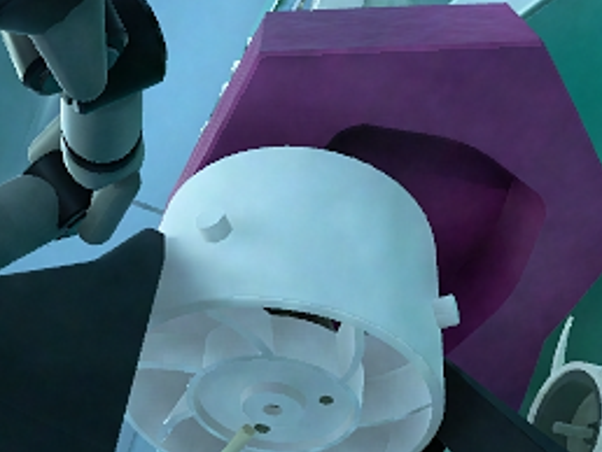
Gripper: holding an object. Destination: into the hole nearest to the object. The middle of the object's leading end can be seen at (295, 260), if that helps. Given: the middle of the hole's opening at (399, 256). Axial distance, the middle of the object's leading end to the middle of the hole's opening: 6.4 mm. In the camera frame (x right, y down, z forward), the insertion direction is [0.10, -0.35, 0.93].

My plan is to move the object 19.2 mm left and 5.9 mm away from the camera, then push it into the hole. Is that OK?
Not yet. That move goes the wrong way. Tilt the object's back end 5° right and 7° toward the camera, pivoting on its leading end. Move the object 19.2 mm right and 5.9 mm away from the camera. Then push it straight in.
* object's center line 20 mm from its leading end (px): (283, 344)
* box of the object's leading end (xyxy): [160, 146, 435, 349]
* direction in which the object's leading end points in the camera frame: [0.18, -0.47, 0.87]
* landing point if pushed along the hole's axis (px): (296, 240)
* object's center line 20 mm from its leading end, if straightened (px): (293, 333)
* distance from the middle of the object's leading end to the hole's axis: 20.0 mm
